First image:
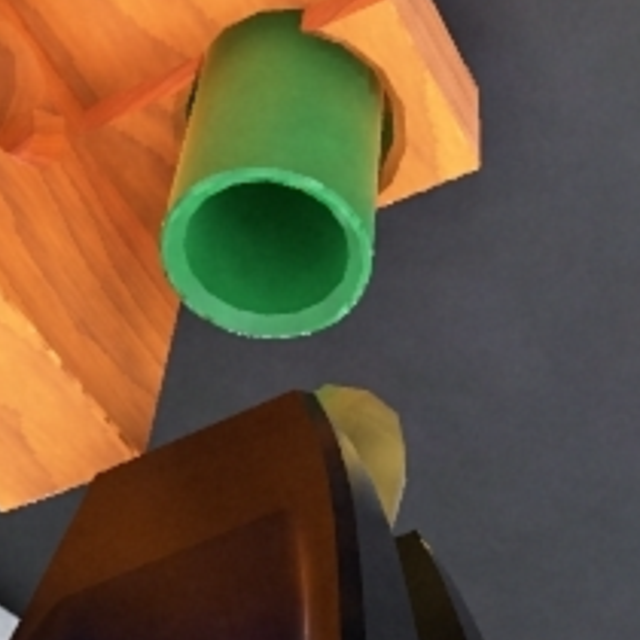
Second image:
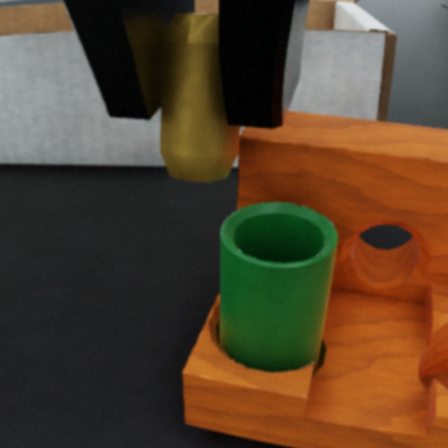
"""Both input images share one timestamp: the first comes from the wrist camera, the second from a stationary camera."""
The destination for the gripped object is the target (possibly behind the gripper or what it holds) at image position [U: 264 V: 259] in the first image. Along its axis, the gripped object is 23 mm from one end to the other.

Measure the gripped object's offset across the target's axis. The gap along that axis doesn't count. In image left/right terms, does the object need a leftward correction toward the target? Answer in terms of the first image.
Yes
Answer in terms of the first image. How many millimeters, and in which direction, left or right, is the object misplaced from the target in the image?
8.8 mm, right
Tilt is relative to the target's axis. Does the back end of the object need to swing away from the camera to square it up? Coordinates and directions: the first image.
No
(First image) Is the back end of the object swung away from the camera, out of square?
Yes
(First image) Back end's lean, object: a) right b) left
b
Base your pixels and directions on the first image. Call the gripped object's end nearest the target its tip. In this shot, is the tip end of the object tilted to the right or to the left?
It's tilted to the right.
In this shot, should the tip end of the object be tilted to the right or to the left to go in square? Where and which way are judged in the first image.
It should be tilted to the left.
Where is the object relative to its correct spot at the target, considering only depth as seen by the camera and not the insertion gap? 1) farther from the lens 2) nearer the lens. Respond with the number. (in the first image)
1
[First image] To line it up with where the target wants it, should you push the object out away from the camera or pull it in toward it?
Pull in
